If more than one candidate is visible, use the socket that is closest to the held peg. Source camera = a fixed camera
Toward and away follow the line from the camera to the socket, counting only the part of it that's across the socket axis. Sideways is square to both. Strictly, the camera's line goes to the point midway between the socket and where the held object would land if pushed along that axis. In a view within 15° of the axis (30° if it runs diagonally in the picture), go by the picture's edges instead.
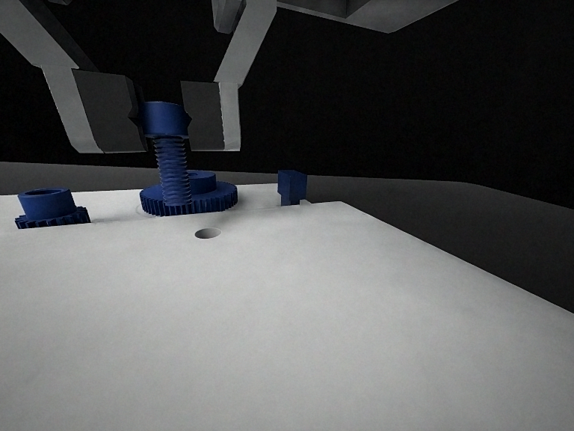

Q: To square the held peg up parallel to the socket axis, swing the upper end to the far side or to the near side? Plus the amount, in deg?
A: 7 degrees to the near side

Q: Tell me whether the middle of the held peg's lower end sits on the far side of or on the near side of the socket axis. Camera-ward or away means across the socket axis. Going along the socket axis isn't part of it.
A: Near side
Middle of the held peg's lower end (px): (178, 203)
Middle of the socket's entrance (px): (208, 232)
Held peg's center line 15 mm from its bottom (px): (171, 155)
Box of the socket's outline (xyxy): [195, 227, 221, 238]
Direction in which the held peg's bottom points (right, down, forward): [0.02, 0.97, 0.25]
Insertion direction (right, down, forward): [-0.04, 0.93, 0.36]
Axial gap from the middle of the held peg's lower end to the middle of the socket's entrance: 12.7 mm
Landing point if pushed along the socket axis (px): (184, 238)
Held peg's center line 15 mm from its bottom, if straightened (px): (171, 155)
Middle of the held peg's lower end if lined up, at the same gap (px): (204, 199)
